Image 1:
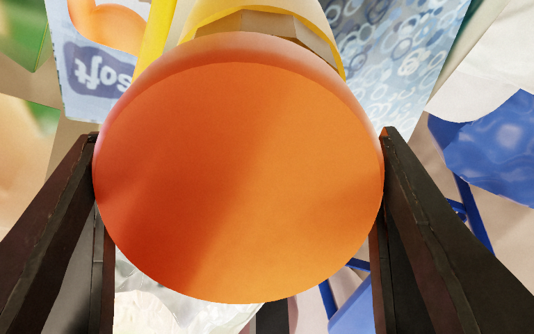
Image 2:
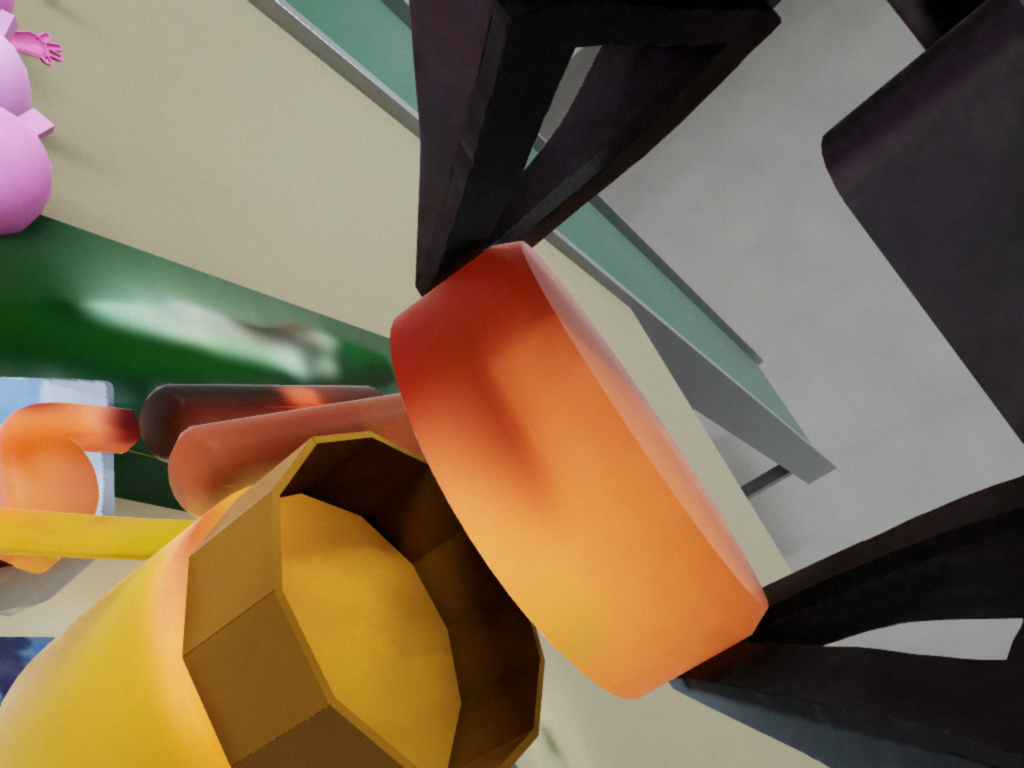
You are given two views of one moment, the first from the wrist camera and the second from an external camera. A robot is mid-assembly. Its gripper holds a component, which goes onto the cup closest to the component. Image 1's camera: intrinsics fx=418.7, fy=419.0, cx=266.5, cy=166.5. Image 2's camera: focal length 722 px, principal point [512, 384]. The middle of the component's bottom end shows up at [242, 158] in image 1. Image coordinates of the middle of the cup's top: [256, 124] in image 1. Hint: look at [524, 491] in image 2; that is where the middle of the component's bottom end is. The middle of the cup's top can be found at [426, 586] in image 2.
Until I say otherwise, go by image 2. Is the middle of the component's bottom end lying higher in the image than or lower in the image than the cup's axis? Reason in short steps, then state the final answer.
Leading end at [524, 491], cup at [426, 586]
Gap along the axis ≈ 23.4 mm
Pushed straight on, it lands at [423, 559]
Its miss has a component of 24.1 px toward the top of the picture
Scale that way ≈ 5.85 px/mm
Offset = 24.1 / 5.85 = 4.1 mm
Answer: higher
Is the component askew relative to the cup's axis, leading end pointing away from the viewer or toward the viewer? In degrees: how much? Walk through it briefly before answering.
Leading end at [524, 491]
20 mm back along its center line: [626, 425]
If it were straight, that would be at [622, 426]
The difference has a component of 5.6 px away from the viewer
At about 1.68 px/mm, that's 5.6 / 1.68 = 3.3 mm
Its back end leans asin(3.3 / 20) = 9° that way, so its leading end points toward the viewer
Answer: toward, 9°
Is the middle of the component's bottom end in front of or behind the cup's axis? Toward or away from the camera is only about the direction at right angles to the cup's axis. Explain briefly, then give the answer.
Image 2: leading end at [524, 491], cup at [426, 586]
Image 1: leading end at [242, 158], cup at [256, 124]
Let g be the gap along the axis, d the offset away from image 2's camera, and s the offset downward in image 2
s ≈ -4.1 mm
In image 2 it looks 21.1 mm out along the axis: 0.82 g + 0.57 d + 0.01 s = 21.1
In image 1 it looks 9.5 mm out along the axis: 0.53 g - 0.85 d + 0.01 s = 9.5
Solving: g = 23.4 mm, d = 3.4 mm
Answer: behind
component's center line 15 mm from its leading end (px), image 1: [241, 184]
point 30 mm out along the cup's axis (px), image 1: [256, 182]
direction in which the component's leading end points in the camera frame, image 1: [-0.04, -0.47, 0.88]
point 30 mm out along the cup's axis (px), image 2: [562, 497]
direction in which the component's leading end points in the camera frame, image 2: [-0.81, 0.55, 0.19]
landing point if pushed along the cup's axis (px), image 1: [244, 115]
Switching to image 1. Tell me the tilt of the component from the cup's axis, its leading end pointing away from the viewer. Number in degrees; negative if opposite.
10
